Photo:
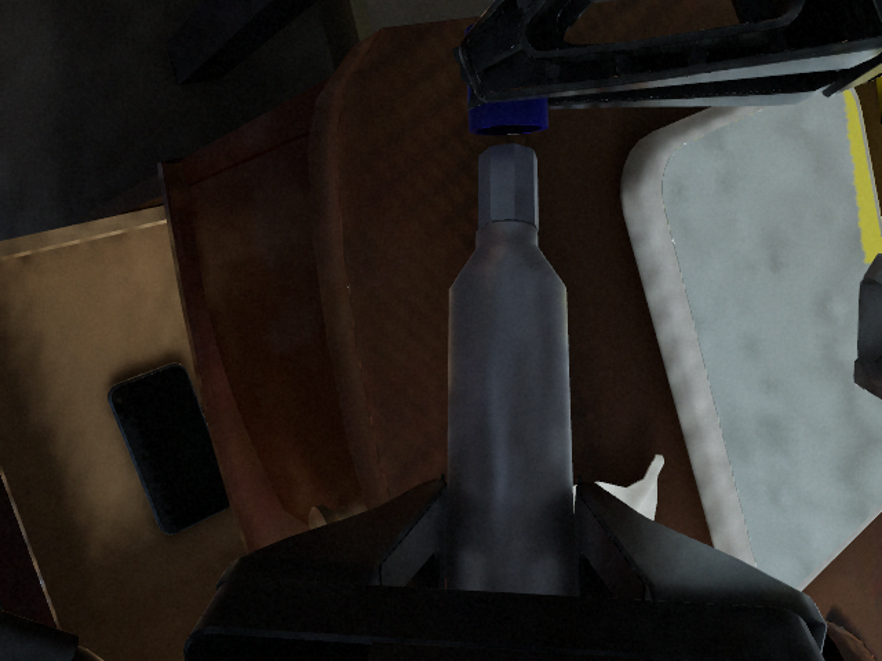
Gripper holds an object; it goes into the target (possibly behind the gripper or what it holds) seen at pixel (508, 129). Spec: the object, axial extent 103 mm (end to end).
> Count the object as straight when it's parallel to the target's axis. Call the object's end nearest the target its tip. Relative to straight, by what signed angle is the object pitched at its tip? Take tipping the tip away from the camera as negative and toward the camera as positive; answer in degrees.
-22°
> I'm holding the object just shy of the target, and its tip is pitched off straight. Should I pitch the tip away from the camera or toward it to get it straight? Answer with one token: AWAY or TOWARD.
TOWARD
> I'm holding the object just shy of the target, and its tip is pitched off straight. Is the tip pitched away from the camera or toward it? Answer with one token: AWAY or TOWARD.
AWAY
